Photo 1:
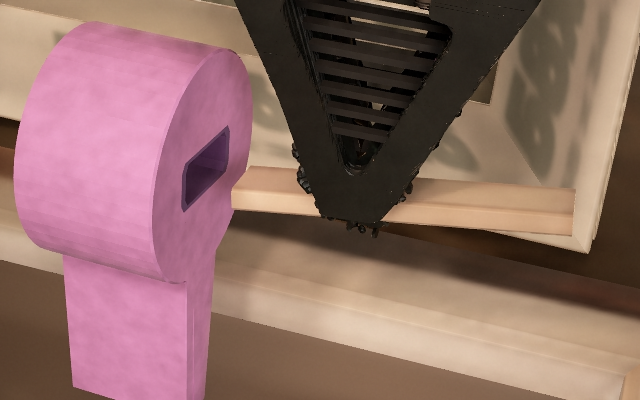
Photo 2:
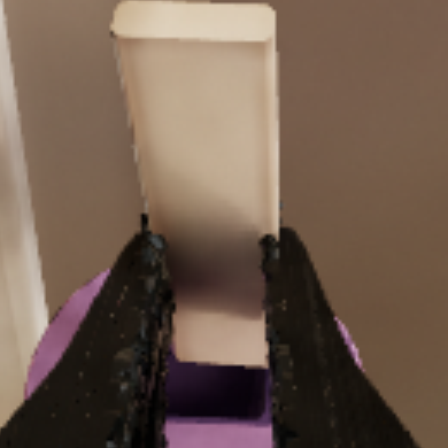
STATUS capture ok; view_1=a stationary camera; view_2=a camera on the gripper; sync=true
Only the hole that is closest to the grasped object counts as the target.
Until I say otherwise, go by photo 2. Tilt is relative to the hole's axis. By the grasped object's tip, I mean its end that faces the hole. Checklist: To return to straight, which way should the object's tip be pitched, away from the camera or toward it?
The tip should be pitched 7.0° toward the camera.

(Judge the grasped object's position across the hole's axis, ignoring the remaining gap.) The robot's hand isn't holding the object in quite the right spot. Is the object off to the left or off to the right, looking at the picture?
It's off to the right.

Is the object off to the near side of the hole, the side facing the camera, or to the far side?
far

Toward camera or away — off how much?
1 mm away from the camera.

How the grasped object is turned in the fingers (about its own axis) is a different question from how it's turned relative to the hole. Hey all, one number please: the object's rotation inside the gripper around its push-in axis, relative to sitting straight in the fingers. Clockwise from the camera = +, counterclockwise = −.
5.6°

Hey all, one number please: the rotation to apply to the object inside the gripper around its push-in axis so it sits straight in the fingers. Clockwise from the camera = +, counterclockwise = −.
-5.6°

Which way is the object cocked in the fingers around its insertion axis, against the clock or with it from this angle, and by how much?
With the clock, 5.6°

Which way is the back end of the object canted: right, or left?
It's canted left.

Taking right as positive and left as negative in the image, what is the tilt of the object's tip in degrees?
6.5°

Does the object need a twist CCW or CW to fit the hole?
It needs a 4.9° twist CCW.
